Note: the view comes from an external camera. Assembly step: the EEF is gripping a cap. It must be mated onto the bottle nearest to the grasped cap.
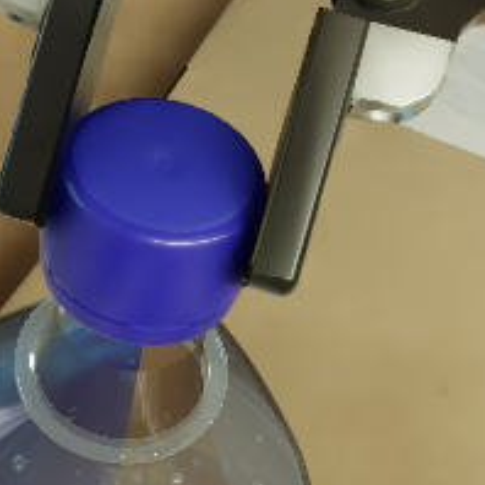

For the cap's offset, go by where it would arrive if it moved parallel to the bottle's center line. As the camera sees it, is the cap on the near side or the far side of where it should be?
the far side
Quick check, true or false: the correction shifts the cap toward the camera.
True
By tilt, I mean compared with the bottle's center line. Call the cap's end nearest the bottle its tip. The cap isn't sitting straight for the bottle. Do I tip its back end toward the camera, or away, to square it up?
Toward
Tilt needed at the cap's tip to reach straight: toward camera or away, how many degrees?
Away, 10°
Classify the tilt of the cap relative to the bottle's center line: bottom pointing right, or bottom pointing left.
Left
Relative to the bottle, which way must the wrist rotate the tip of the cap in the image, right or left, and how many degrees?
Right, 2 degrees
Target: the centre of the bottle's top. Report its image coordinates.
(133, 303)
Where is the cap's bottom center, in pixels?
(139, 271)
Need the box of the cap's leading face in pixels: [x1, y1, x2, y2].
[39, 198, 238, 349]
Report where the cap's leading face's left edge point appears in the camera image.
(40, 250)
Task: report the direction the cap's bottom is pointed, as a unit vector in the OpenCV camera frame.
[-0.15, 0.62, 0.77]
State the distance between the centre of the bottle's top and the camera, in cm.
26.2 cm
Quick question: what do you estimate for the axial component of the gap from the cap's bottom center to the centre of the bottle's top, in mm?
4.5
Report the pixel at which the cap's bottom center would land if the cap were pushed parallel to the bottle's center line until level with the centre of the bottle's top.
(136, 287)
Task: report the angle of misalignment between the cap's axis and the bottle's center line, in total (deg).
10
